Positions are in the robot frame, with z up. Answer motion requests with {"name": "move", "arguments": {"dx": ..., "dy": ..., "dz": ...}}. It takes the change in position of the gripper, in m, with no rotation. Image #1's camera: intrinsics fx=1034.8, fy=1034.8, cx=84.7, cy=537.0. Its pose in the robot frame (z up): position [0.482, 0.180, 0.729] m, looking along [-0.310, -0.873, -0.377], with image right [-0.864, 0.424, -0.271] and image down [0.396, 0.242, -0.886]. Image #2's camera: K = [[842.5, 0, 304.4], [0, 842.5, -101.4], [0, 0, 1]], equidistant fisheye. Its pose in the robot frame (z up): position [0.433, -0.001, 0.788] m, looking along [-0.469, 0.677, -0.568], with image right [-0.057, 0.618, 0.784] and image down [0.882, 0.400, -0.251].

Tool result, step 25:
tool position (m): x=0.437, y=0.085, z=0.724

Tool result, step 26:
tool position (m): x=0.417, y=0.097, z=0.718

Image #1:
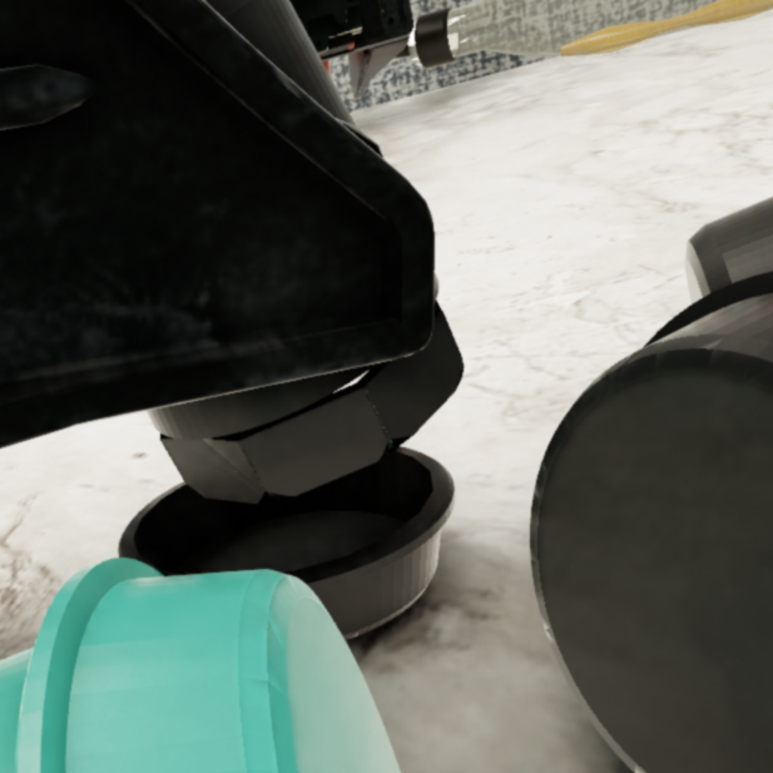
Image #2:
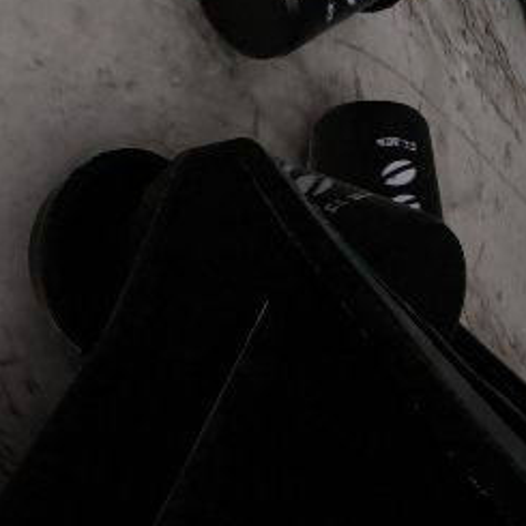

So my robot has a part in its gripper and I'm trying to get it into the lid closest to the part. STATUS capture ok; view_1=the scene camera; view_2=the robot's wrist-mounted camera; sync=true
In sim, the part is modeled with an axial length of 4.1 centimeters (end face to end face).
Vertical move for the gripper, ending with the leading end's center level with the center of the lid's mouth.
{"name": "move", "arguments": {"dx": 0.000, "dy": 0.000, "dz": -0.010}}

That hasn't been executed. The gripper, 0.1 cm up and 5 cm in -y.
{"name": "move", "arguments": {"dx": 0.000, "dy": -0.050, "dz": 0.001}}
